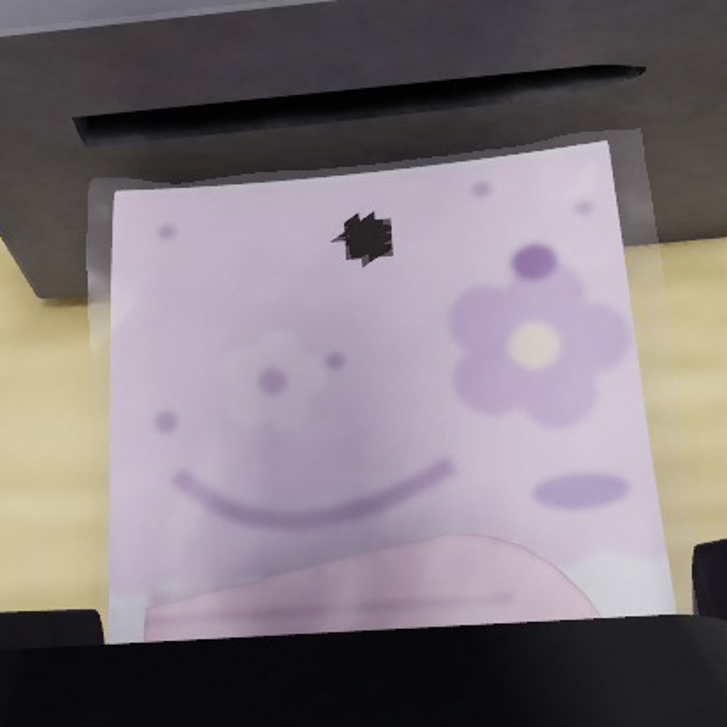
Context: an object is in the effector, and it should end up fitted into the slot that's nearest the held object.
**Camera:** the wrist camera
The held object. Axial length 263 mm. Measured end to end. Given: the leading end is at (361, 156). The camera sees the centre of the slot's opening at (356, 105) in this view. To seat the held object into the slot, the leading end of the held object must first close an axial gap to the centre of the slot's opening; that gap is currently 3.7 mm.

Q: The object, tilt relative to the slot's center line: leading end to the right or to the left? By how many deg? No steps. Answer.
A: 0 degrees
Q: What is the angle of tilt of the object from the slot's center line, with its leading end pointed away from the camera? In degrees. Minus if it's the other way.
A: -1
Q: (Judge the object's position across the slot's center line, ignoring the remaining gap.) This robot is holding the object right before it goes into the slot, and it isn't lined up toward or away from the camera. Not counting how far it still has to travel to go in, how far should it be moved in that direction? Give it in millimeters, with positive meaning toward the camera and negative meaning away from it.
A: +4.8 mm
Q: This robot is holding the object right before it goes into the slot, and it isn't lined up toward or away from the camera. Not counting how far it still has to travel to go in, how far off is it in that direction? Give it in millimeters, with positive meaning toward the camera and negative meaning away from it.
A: -4.8 mm
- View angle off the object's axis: 56 degrees
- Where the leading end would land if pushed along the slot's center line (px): (359, 130)
